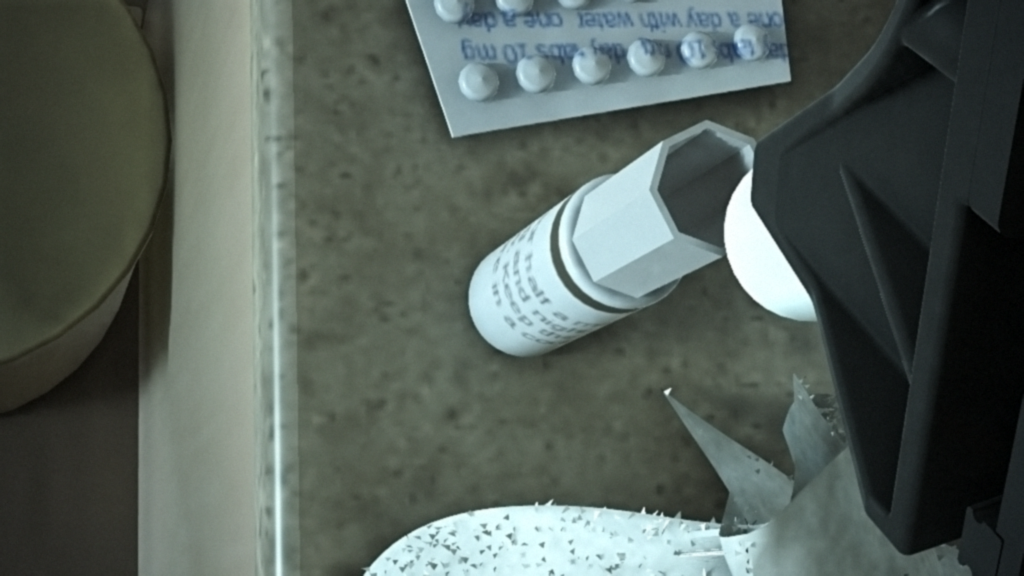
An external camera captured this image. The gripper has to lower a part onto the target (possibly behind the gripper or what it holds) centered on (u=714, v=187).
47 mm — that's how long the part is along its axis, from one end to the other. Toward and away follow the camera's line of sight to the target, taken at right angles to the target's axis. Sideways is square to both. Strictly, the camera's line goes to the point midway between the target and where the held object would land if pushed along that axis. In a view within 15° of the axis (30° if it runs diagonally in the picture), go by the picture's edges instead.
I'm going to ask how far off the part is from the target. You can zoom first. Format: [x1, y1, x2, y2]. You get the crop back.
[544, 30, 1024, 510]
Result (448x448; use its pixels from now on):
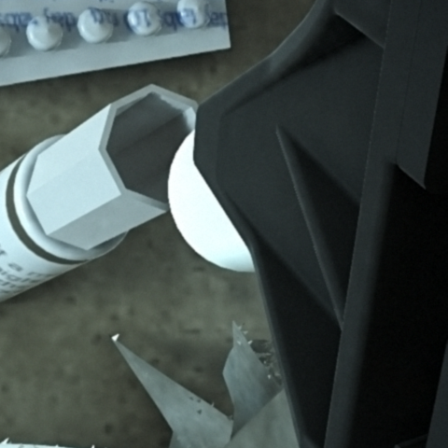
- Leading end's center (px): [237, 195]
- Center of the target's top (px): [159, 147]
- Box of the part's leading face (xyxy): [165, 119, 307, 271]
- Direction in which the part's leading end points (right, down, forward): [-0.28, 0.15, 0.95]
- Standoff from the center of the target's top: 4.3 mm
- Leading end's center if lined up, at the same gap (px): [168, 141]
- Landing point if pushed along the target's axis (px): [227, 199]

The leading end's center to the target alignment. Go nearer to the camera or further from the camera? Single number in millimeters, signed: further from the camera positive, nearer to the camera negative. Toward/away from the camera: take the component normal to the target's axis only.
-7.6
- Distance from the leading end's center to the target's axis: 16.7 mm
